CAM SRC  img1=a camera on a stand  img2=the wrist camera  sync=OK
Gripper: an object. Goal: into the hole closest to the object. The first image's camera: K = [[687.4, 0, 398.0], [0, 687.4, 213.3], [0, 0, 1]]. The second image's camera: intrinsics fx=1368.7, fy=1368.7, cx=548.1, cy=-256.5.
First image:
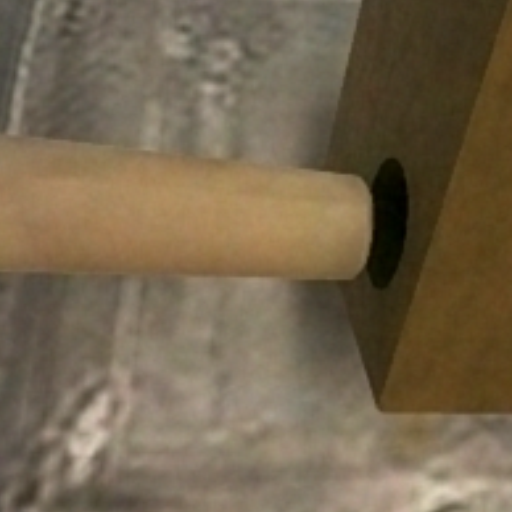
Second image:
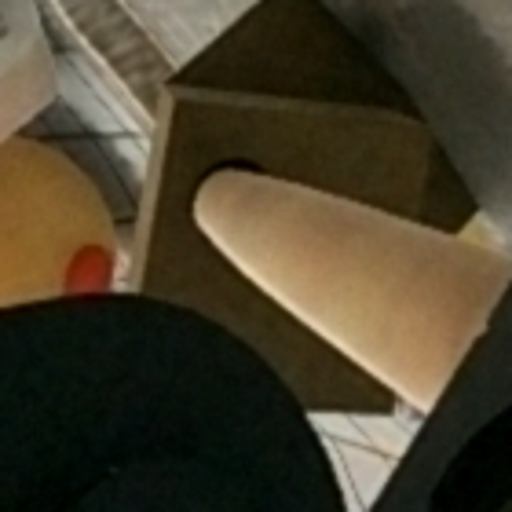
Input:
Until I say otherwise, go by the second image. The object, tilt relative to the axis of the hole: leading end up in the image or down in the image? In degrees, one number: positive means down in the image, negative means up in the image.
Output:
3

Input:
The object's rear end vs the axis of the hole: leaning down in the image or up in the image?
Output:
up
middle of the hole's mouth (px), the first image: (383, 223)
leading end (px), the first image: (362, 228)
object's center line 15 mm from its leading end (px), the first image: (227, 218)
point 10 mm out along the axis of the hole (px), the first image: (299, 214)
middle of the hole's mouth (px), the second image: (236, 202)
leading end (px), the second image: (228, 203)
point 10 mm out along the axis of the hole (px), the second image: (242, 211)
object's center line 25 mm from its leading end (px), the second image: (253, 217)
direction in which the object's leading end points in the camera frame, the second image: [-0.37, 0.22, 0.90]
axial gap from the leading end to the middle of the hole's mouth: 2.9 mm
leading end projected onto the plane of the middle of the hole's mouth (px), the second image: (227, 201)
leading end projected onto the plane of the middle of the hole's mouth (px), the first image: (387, 231)

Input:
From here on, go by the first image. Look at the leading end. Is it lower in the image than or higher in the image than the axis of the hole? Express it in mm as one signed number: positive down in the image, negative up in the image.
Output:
0.8

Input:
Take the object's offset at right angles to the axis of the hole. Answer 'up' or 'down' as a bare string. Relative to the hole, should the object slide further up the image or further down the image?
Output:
up
